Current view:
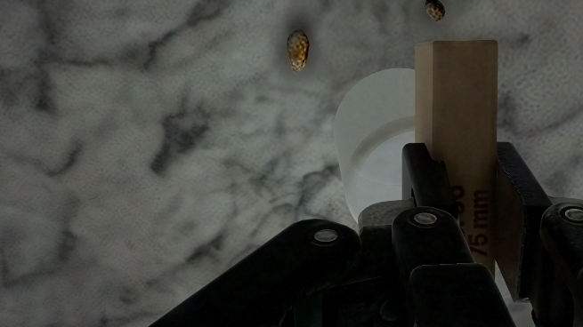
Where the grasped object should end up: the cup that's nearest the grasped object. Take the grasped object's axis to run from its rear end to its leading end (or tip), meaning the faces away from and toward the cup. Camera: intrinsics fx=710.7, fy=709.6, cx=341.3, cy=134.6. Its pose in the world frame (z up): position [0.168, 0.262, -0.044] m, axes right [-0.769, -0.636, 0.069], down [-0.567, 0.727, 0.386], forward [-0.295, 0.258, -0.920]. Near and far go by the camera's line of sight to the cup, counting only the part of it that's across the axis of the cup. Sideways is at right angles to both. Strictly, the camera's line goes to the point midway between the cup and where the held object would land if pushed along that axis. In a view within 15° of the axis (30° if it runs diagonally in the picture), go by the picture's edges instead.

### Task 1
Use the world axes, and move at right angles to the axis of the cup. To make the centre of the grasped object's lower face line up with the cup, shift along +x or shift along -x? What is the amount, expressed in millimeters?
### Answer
8.4 mm -x
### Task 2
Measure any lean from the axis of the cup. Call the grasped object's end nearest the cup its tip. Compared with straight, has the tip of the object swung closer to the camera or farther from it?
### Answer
farther
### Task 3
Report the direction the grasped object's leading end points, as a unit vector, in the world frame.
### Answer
[-0.19, 0.22, -0.96]
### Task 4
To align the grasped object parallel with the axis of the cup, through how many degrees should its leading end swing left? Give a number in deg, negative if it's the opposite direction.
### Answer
-6
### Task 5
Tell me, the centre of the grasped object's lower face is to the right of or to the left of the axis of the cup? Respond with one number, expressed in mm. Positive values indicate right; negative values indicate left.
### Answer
5.9
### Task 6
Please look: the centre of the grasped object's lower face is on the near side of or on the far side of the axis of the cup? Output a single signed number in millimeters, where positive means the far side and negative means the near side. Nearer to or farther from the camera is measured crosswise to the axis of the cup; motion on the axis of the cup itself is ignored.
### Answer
-12.7
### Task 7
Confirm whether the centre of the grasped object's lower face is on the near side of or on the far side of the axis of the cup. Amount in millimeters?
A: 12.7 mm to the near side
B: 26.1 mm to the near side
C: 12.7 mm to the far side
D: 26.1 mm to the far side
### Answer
A
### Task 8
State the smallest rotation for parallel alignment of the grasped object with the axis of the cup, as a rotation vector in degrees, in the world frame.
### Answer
[-13, -11, 0]
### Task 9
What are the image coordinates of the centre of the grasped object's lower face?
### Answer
(442, 189)
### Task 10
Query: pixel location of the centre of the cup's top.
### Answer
(419, 188)
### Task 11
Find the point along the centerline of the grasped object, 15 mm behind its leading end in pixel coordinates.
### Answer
(455, 200)
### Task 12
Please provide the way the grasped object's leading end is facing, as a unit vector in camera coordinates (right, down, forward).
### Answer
[-0.06, -0.10, 0.99]
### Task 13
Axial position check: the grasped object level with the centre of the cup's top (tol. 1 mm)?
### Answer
No
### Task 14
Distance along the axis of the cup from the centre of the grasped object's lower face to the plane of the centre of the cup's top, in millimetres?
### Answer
27.6 mm
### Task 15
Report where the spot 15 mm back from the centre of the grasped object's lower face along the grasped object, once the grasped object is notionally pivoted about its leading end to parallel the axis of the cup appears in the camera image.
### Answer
(454, 217)
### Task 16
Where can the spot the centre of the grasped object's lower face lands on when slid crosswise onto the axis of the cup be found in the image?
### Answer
(436, 236)
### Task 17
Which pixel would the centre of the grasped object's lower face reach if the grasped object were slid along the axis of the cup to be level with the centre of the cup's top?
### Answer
(423, 146)
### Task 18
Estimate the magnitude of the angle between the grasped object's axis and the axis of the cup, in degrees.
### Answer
17
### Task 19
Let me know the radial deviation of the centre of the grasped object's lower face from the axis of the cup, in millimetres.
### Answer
14.0
